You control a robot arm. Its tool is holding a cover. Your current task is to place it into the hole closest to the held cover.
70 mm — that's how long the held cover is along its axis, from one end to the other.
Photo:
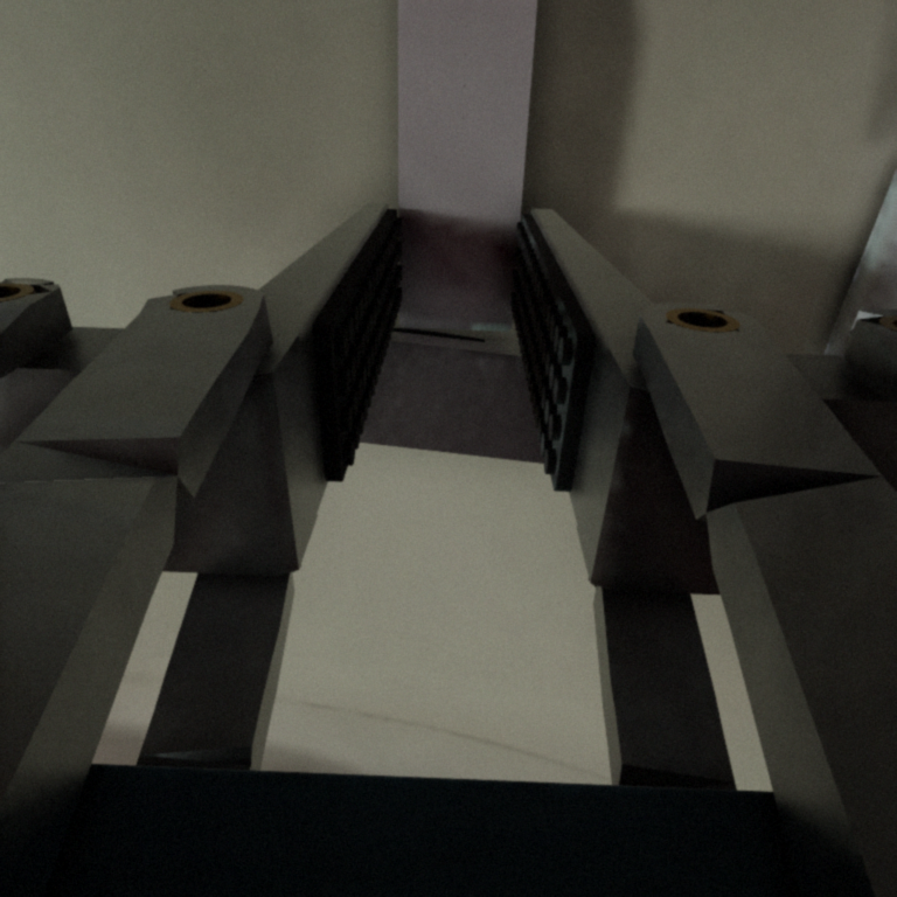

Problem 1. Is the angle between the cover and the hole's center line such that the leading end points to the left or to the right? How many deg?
5 deg right
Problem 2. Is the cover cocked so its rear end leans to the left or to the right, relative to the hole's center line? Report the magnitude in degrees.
5 deg left
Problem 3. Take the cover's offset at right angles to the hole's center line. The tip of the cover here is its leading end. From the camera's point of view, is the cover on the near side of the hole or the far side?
The far side.
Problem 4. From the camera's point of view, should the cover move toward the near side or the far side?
Toward the near side.
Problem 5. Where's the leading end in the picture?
(455, 328)
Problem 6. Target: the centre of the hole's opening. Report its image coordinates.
(426, 332)
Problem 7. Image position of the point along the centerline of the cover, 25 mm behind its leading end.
(459, 210)
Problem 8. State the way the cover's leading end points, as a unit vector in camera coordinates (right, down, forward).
[-0.03, 0.91, 0.41]
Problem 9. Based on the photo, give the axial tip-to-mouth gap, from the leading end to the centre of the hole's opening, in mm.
1.0
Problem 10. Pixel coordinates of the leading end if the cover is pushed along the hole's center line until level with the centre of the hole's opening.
(454, 332)
